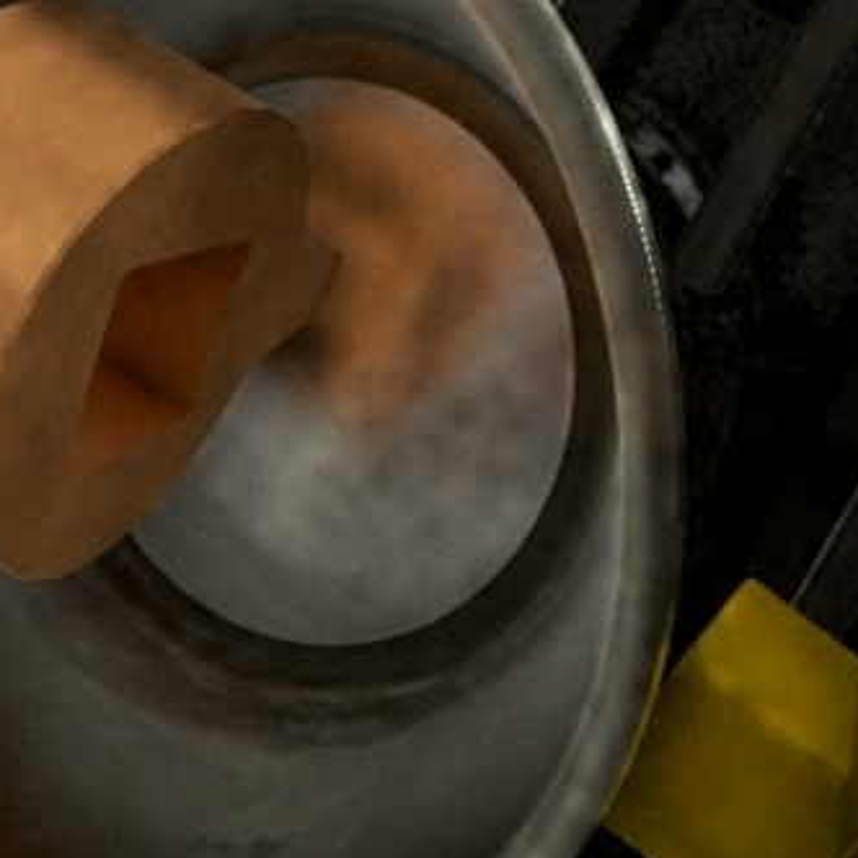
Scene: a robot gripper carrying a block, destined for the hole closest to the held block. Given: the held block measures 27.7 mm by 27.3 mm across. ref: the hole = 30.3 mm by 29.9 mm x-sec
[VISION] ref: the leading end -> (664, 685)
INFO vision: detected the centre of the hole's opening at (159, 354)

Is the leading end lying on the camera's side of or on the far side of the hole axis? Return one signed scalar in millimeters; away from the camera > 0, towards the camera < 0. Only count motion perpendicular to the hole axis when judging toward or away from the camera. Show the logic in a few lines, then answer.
Leading end at (664, 685), hole at (159, 354)
Gap along the axis ≈ 79.0 mm
Pushed straight in, it lands at (151, 367)
Its miss has a component of 0.3 px towards the camera
Scale that way ≈ 3.12 px/mm
Offset = 0.3 / 3.12 = 0.1 mm
Final answer: -0.1
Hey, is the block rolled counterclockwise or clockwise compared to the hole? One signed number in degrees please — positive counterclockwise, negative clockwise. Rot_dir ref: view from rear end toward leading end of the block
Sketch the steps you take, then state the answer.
Across its leading end, its midline runs from (614, 753) to (721, 608)
Matched to the hole, that would run from (613, 754) to (722, 607)
So it's rolled about 2° counterclockwise
Final answer: +2
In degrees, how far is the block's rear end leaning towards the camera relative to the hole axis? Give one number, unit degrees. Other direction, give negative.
+12
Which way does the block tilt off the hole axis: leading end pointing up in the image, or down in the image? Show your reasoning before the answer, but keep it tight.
Leading end at (664, 685)
20 mm back along its center line: (791, 778)
If it were straight, that would be at (796, 755)
The difference has a component of 21.9 px down in the image
At about 7.63 px/mm, that's 21.9 / 7.63 = 2.9 mm
Its rear end leans asin(2.9 / 20) = 8° that way, so its leading end points up in the image
Final answer: Up
